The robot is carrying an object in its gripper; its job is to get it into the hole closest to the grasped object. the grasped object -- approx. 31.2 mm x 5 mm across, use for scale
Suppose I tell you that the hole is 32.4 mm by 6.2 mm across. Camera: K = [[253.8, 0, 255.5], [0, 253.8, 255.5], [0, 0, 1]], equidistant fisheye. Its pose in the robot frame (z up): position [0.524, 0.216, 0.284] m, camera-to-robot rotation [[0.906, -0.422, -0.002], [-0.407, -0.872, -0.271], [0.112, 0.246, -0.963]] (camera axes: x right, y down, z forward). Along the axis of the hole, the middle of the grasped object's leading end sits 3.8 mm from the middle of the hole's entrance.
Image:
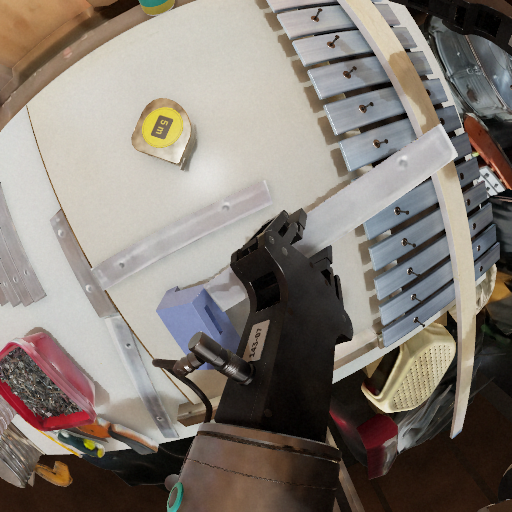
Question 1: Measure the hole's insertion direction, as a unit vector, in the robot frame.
[-0.90, 0.00, -0.43]
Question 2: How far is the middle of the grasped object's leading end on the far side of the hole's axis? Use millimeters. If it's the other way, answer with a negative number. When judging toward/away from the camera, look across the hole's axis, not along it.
+1.8
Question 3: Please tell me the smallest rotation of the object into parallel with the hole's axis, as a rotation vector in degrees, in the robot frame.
[6, -4, -13]
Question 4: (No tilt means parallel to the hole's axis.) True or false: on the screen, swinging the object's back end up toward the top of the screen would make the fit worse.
True
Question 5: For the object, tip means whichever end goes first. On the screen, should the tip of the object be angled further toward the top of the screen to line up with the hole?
Yes
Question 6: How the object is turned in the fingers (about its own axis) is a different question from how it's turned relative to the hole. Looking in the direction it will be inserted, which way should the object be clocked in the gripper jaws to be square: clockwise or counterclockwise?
Counterclockwise
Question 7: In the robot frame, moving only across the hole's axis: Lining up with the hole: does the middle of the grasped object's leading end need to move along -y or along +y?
-y
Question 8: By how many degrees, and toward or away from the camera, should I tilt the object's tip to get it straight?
3 degrees, toward the camera.
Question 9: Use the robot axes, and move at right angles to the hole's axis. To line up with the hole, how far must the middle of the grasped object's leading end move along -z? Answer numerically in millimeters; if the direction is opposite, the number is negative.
-9.8
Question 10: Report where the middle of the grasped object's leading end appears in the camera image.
x=213, y=298
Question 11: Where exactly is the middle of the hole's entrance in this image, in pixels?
x=213, y=319
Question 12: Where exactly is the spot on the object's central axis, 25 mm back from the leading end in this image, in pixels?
x=232, y=286
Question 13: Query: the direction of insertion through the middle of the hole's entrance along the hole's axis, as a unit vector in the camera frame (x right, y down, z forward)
[-0.87, 0.28, 0.42]
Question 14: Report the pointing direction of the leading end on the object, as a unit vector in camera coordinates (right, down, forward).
[-0.75, 0.51, 0.41]
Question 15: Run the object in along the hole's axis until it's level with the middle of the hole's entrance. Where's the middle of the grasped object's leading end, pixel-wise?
x=210, y=299
